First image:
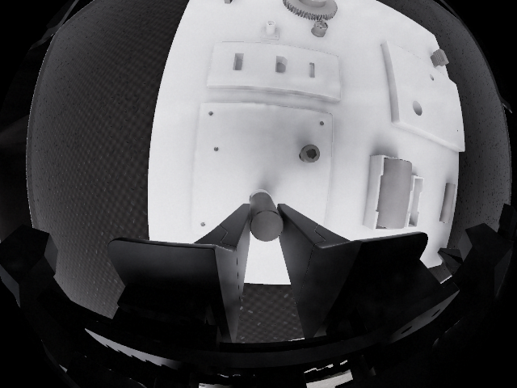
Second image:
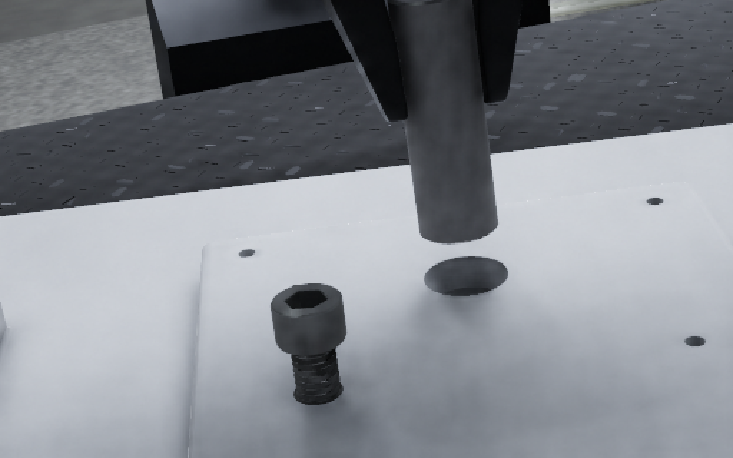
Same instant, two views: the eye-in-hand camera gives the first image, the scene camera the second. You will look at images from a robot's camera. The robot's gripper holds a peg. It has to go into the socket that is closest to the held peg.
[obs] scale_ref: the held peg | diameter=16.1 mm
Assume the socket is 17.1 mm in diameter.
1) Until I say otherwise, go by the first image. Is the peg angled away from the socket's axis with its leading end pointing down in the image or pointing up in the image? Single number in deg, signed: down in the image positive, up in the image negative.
-4

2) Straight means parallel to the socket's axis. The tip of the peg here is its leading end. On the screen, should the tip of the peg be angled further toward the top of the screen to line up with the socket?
No

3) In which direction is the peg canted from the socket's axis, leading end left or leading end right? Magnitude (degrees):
1 degree left

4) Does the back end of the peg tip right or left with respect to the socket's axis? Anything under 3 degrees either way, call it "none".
none

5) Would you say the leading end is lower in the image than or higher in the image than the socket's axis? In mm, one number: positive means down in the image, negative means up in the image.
0.4
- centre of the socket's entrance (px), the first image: (260, 200)
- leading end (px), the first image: (261, 202)
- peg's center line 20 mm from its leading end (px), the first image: (263, 210)
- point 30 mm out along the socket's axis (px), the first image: (261, 207)
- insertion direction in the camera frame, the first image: [-0.02, -0.11, 0.99]
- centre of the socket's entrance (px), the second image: (465, 275)
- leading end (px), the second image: (459, 229)
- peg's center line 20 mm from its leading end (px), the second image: (447, 136)
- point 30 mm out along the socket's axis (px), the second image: (453, 140)
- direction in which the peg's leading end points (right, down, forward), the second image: [0.14, 0.92, 0.36]
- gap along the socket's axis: 10.4 mm
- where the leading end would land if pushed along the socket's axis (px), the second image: (463, 274)
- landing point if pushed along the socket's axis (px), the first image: (260, 200)

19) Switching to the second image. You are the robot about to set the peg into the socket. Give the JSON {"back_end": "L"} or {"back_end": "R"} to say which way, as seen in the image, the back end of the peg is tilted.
{"back_end": "L"}

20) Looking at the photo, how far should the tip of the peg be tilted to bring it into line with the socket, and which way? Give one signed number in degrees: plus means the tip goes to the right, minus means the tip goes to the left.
-2°
